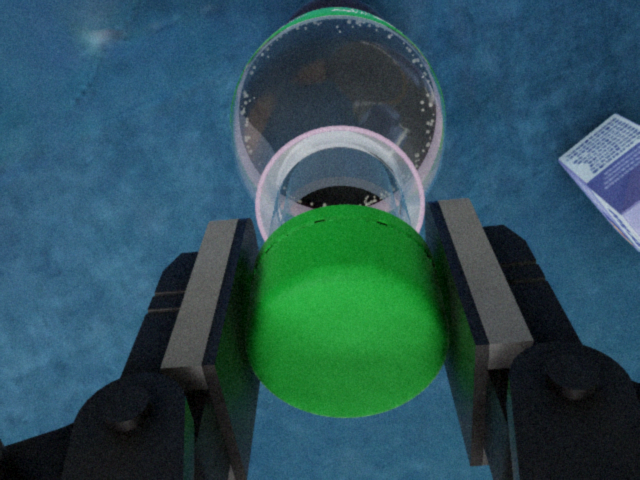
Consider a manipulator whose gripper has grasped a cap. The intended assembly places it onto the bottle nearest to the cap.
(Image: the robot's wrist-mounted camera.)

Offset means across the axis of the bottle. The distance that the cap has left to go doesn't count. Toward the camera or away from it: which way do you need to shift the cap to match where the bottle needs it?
Toward
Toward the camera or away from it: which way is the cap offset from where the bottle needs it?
Away
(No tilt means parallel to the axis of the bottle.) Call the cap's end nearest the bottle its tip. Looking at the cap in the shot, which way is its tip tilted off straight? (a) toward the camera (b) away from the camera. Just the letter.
a
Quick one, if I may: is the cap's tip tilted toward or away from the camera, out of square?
Toward
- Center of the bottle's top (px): (340, 246)
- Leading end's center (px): (344, 283)
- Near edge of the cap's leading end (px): (341, 203)
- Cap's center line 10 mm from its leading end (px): (345, 323)
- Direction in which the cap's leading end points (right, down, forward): [0.01, -0.55, 0.83]
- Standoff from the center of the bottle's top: 4.1 mm
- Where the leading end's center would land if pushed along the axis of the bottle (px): (343, 271)
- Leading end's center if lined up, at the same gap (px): (340, 256)
